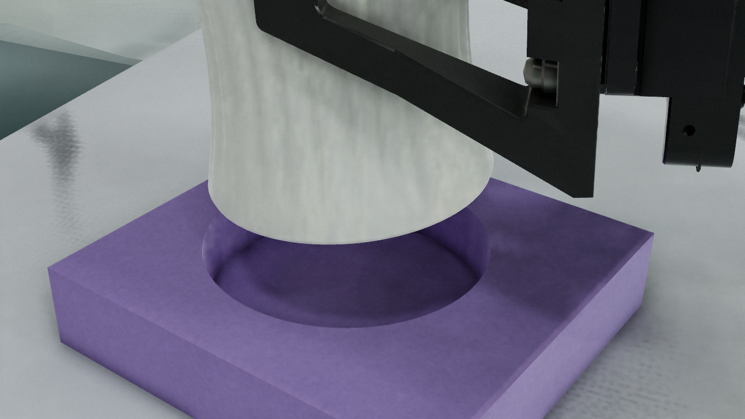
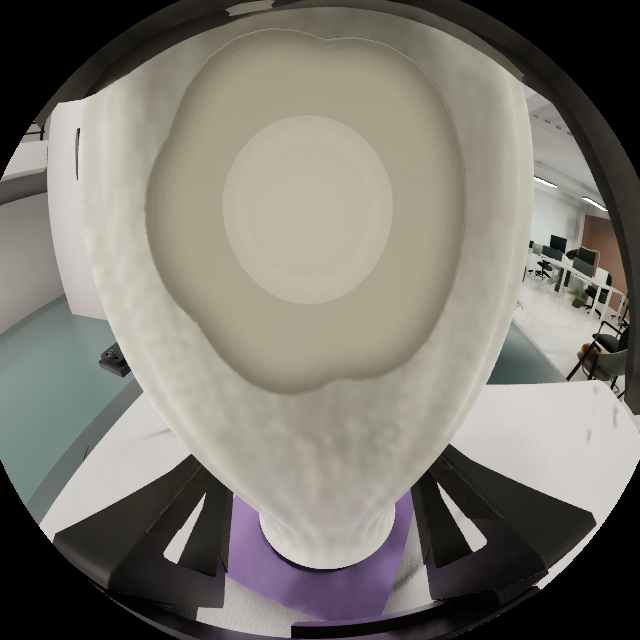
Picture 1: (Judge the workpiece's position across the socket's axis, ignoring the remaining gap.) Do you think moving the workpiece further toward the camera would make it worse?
No
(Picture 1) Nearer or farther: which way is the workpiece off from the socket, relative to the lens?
Farther
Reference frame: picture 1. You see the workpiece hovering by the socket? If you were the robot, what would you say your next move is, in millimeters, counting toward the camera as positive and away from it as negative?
+4 mm
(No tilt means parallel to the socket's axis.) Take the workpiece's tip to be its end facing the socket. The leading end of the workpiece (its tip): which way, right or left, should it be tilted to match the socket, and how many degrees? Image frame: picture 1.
Left, 5.2°
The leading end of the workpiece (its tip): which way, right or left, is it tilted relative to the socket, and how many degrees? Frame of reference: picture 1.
Right, 5.2°
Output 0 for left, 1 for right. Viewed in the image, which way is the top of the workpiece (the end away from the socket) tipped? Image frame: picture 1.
0
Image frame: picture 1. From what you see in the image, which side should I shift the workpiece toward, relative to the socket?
The left
